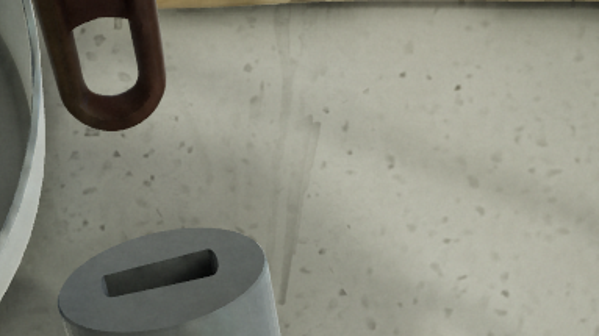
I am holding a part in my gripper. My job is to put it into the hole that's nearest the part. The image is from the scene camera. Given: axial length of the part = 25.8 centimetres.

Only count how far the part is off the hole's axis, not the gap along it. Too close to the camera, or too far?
Too close.

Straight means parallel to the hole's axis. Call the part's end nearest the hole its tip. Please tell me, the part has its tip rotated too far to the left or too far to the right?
Too far to the left.

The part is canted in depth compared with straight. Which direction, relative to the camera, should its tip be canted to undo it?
Toward the camera

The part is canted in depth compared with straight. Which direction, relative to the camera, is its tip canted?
Away from the camera

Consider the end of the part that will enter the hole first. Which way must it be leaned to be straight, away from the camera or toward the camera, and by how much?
Toward the camera, 17.8°
